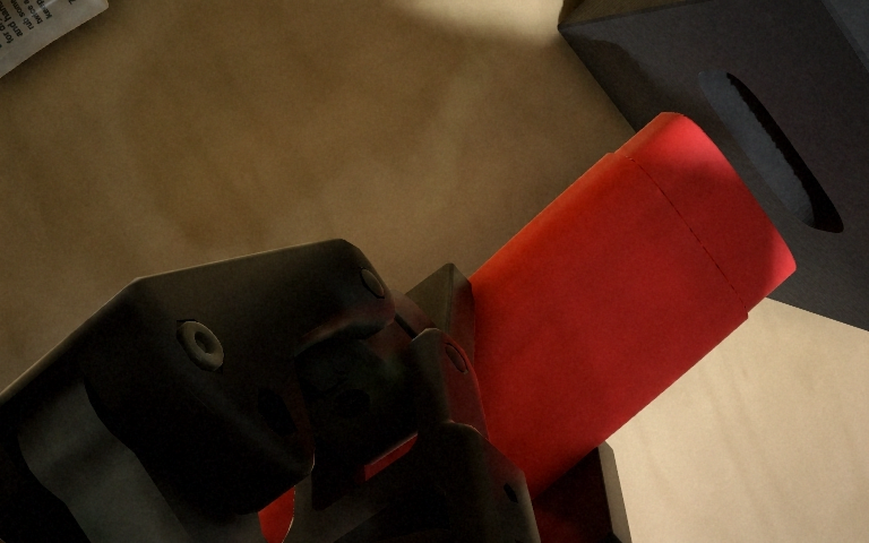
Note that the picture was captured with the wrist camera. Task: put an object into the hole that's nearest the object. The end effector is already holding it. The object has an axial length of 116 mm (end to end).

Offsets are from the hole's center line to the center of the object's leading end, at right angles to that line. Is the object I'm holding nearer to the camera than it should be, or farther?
It's nearer than it should be.
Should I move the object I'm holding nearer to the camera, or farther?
I should move it farther.
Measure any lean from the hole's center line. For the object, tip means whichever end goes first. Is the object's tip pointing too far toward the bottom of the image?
Yes
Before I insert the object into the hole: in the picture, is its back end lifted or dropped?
Lifted
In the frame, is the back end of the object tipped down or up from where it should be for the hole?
up
